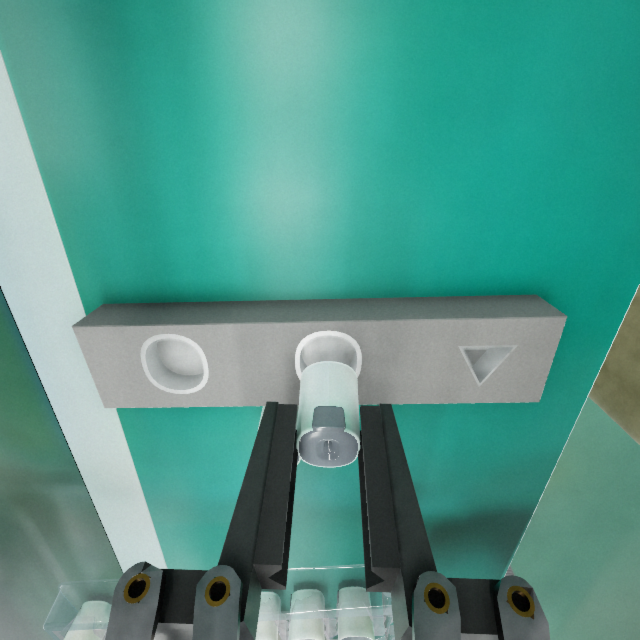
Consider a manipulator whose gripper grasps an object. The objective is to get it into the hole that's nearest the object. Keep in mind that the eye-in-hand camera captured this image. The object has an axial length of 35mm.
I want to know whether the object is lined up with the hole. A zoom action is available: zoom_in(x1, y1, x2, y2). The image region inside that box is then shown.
zoom_in(240, 310, 440, 510)
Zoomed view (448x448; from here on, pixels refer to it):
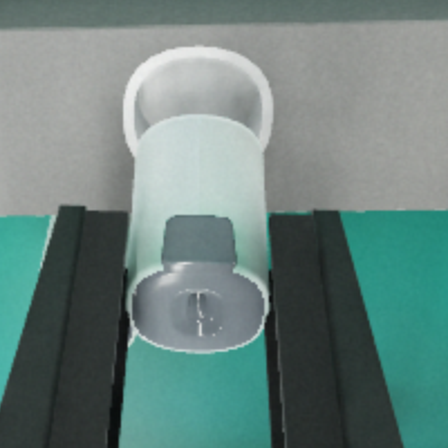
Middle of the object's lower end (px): (199, 163)
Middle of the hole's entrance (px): (197, 118)
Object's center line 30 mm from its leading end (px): (197, 287)
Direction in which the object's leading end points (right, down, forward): [0.03, -0.61, 0.79]
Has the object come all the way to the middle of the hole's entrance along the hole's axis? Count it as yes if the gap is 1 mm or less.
No
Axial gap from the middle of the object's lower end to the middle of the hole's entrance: 10.3 mm
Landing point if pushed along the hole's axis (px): (198, 136)
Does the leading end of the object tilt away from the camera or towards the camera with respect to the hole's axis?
Towards
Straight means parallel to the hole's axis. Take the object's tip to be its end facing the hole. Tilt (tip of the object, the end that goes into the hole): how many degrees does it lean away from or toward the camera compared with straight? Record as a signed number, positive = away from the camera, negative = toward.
-11.2°
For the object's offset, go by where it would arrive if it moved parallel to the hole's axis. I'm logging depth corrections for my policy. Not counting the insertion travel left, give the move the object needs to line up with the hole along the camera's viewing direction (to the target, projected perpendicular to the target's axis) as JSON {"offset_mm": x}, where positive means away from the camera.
{"offset_mm": -4.9}
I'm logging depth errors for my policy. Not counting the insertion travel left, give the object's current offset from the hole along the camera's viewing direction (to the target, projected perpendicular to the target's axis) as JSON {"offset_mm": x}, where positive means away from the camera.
{"offset_mm": 4.9}
